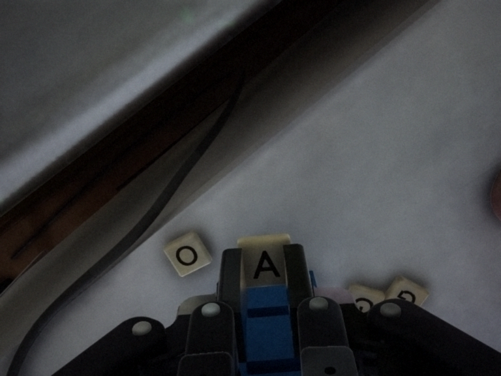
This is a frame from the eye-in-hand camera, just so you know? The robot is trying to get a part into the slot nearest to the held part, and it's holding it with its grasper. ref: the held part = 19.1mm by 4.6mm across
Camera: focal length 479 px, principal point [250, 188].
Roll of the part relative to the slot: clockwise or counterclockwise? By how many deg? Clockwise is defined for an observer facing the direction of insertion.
1° counterclockwise
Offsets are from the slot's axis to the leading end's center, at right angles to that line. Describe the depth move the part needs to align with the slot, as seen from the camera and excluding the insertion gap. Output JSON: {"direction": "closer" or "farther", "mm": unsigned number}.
{"direction": "closer", "mm": 3.9}
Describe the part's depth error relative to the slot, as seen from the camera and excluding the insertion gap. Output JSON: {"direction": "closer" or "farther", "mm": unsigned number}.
{"direction": "farther", "mm": 3.9}
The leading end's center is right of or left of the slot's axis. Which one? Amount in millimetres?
0.2 mm right
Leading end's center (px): [267, 284]
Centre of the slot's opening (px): [274, 366]
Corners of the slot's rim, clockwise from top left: [246, 361], [302, 357], [304, 370], [246, 375]
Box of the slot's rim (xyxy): [246, 357, 304, 375]
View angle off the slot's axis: 51°
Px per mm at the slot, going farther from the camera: 1.7
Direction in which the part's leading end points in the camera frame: [0.09, 0.95, 0.31]
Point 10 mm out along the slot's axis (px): [272, 344]
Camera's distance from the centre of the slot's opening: 19.8 cm
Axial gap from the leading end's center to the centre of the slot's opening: 33.6 mm
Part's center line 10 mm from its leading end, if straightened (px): [265, 260]
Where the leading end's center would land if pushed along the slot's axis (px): [274, 359]
